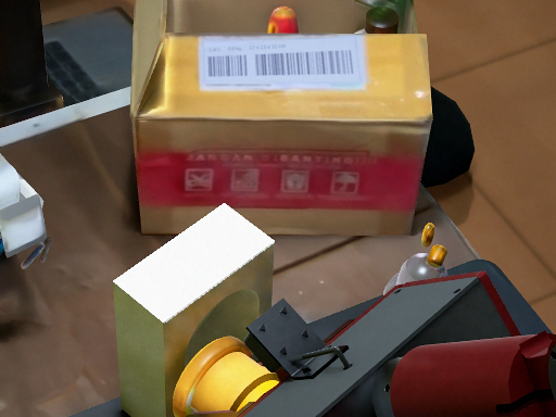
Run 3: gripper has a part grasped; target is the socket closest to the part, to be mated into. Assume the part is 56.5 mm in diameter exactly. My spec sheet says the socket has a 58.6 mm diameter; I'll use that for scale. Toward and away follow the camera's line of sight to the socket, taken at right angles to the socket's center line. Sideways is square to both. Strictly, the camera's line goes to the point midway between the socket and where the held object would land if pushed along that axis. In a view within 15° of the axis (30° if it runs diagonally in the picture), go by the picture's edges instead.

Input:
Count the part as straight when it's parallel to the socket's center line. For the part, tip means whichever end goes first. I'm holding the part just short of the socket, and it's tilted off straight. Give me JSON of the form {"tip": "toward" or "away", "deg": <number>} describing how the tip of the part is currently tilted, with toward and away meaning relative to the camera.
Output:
{"tip": "away", "deg": 2.4}
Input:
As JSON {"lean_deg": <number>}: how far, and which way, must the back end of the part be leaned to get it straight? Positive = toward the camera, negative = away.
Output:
{"lean_deg": -2.4}
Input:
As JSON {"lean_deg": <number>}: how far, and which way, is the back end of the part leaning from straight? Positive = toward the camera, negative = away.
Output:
{"lean_deg": 2.4}
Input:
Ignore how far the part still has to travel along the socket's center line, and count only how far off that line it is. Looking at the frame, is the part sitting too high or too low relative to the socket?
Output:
Too low
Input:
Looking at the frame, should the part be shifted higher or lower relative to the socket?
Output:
Higher
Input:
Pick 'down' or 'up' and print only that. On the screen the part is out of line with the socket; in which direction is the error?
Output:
down
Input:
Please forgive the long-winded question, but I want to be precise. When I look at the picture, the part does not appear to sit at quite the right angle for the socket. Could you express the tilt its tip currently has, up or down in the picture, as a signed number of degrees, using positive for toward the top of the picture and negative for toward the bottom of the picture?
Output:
-3.2°
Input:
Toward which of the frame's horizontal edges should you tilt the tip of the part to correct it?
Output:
Toward the top edge
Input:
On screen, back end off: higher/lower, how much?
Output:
Higher, 3.2°
